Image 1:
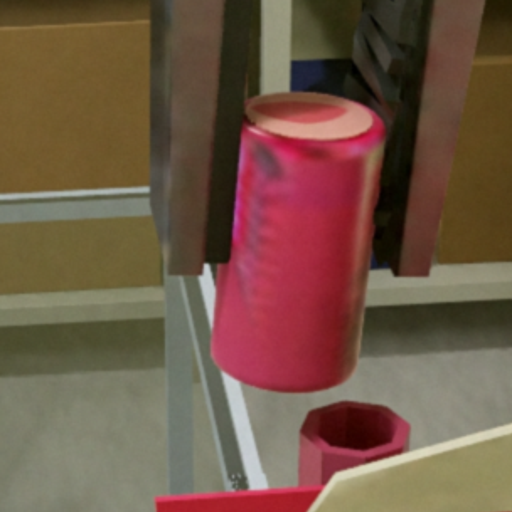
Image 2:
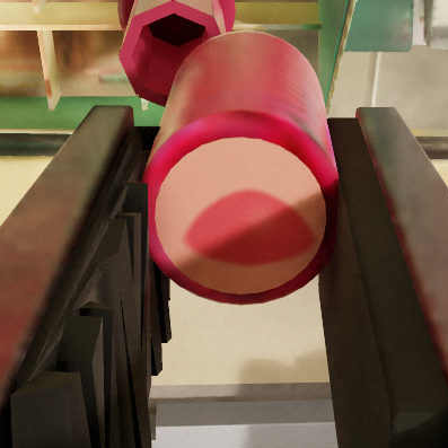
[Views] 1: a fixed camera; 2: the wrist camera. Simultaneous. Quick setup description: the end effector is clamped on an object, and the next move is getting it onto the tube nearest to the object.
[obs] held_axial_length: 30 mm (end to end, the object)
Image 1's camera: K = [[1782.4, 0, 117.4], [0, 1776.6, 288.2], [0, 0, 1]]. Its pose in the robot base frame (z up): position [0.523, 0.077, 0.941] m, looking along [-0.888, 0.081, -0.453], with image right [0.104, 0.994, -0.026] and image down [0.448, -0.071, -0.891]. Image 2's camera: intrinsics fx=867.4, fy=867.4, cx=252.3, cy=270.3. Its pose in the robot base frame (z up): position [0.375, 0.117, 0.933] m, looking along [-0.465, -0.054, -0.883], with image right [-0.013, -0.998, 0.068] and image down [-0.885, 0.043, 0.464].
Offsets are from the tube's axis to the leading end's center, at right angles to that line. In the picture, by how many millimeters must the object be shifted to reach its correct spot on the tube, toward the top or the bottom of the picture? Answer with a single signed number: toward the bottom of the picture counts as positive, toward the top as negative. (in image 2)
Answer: -3.7 mm
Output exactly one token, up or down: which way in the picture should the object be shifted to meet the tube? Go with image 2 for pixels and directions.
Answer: up
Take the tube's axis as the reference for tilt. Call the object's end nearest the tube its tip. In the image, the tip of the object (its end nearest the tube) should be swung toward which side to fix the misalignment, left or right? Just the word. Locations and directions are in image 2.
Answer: left
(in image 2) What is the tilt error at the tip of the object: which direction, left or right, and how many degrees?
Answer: Right, 4°
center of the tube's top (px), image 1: (354, 428)
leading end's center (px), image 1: (283, 359)
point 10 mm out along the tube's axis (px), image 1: (357, 353)
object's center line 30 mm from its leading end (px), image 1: (308, 116)
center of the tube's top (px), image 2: (175, 57)
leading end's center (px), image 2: (246, 106)
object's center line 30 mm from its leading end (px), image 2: (240, 218)
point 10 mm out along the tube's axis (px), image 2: (174, 80)
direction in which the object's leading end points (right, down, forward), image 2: [0.01, -0.47, 0.88]
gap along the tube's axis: 7.7 mm
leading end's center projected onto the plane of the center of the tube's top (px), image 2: (242, 87)
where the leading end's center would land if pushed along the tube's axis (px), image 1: (282, 416)
